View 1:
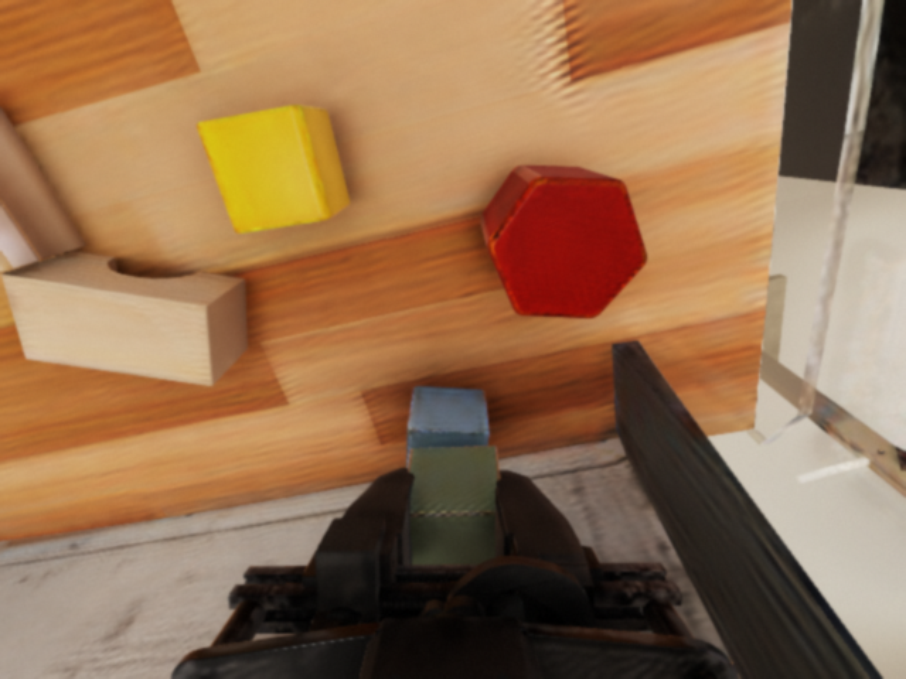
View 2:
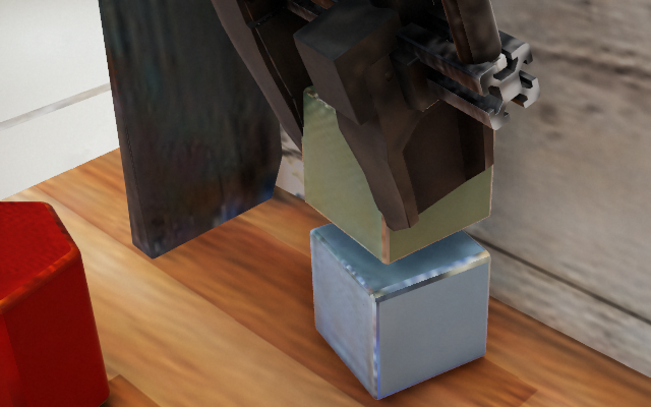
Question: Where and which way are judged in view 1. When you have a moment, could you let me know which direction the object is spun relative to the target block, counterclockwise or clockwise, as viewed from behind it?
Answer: Counterclockwise
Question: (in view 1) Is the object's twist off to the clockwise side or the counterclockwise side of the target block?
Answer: counterclockwise
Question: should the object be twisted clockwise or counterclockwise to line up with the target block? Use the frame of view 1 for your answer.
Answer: clockwise
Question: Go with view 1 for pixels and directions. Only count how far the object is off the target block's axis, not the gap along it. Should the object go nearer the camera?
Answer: Yes
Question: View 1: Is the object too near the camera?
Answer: No
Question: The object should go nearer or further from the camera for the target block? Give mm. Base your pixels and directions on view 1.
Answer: Nearer, 2.1 mm.
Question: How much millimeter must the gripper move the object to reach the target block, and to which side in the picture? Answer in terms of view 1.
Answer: 3.5 mm to the left
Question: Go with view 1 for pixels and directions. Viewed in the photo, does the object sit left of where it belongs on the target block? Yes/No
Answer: No
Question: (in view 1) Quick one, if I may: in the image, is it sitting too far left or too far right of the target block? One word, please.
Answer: right
